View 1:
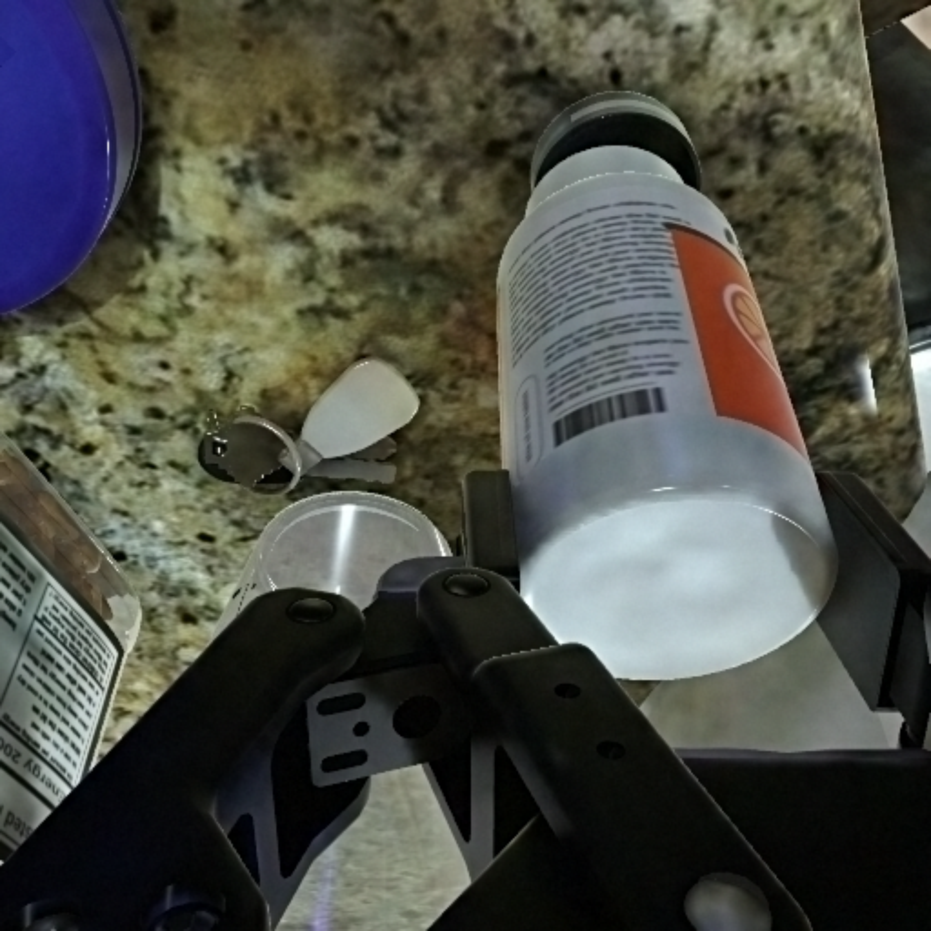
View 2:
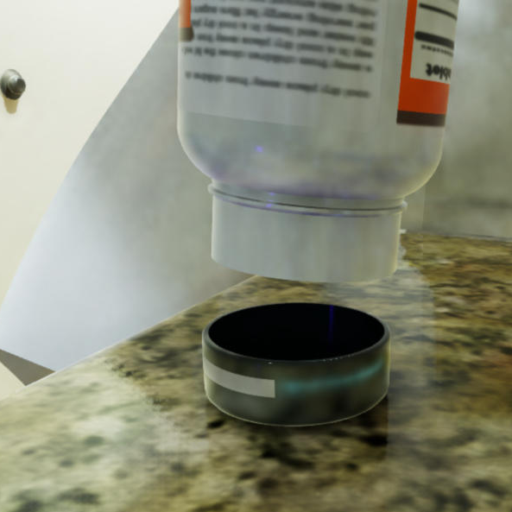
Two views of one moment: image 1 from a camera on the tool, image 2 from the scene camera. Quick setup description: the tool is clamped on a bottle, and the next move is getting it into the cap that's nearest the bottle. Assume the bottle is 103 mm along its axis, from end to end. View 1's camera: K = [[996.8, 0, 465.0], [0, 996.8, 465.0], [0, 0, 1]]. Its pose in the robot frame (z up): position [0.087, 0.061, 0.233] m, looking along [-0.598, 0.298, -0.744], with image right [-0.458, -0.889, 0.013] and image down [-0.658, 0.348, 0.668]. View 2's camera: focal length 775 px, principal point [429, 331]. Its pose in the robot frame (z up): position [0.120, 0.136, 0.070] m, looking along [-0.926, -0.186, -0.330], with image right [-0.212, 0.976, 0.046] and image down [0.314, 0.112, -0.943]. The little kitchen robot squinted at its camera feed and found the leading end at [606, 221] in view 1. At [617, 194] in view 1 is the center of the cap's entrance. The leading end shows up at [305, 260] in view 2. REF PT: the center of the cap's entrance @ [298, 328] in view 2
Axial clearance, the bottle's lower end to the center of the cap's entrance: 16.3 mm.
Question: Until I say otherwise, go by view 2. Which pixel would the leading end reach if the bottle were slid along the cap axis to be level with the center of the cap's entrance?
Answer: [306, 336]

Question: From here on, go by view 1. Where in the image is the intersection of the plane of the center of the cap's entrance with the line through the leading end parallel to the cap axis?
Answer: [598, 187]

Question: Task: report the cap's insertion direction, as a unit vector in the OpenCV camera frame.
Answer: [-0.01, -0.67, 0.74]

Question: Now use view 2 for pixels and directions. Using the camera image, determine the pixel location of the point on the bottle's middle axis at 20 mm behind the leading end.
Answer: [311, 160]

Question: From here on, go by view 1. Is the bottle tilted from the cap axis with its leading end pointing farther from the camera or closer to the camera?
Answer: closer

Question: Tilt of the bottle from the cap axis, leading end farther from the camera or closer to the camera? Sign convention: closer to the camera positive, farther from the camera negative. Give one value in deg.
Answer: 4

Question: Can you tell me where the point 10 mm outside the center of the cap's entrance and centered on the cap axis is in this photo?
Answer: [622, 215]

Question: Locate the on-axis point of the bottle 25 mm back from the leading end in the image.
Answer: [618, 288]

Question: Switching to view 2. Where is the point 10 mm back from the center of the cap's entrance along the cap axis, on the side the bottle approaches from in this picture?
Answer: [297, 284]

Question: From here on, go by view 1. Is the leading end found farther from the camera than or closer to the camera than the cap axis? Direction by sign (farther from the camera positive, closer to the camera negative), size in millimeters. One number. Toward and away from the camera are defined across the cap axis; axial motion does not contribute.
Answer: -3

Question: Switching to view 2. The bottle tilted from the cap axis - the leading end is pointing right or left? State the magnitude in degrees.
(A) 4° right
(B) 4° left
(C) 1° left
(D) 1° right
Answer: B

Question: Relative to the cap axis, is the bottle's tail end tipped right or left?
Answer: right
